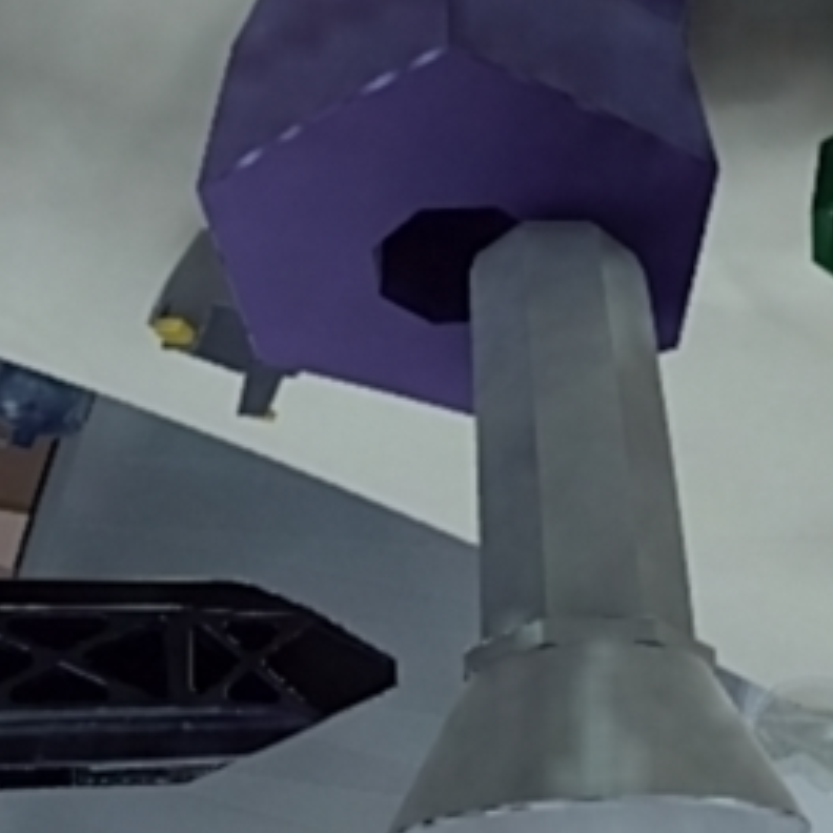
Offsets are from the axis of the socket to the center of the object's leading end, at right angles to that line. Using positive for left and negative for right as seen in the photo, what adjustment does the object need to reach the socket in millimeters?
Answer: +12.2 mm
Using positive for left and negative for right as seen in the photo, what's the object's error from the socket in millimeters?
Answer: -12.2 mm
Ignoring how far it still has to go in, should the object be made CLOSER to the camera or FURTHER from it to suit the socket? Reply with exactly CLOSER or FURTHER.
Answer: CLOSER
